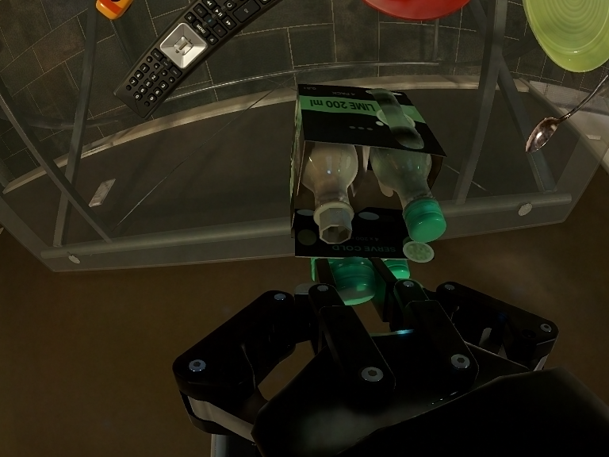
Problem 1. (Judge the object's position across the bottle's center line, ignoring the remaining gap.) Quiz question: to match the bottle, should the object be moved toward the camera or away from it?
Away from it

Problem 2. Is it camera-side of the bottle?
Yes.

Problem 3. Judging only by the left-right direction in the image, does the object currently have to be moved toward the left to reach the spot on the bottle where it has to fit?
Yes

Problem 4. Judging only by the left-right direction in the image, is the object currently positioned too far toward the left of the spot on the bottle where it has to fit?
No

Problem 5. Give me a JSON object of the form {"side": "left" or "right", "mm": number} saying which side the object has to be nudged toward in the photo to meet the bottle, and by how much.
{"side": "left", "mm": 6}
